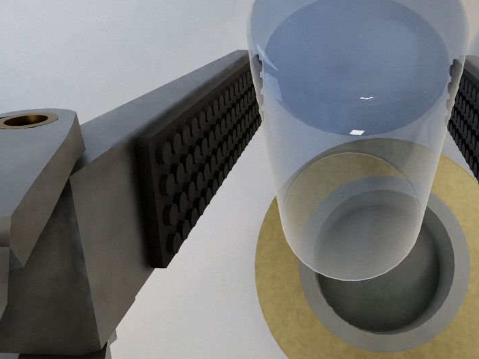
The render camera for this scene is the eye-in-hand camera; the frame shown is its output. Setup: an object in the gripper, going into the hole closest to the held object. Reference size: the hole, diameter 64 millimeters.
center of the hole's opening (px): (384, 258)
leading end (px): (351, 211)
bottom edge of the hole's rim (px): (386, 335)
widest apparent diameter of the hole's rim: 146 px
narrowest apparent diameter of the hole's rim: 139 px
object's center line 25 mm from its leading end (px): (352, 188)
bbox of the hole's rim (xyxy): [313, 189, 454, 334]
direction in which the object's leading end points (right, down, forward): [0.00, 0.52, 0.85]

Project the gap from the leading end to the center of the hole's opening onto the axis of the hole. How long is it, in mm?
Hard to tell from nearly end-on: roughly 0 to 22 mm. A side view would help.
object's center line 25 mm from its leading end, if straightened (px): (352, 199)
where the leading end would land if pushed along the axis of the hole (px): (350, 215)

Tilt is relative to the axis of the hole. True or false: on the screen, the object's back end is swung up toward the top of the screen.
True

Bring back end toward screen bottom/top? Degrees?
Toward screen bottom, 11°

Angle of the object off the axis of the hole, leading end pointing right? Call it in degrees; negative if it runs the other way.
0

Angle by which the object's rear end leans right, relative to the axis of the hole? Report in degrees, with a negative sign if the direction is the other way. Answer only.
0

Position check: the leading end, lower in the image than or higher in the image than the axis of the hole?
higher

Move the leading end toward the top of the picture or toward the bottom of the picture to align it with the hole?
down
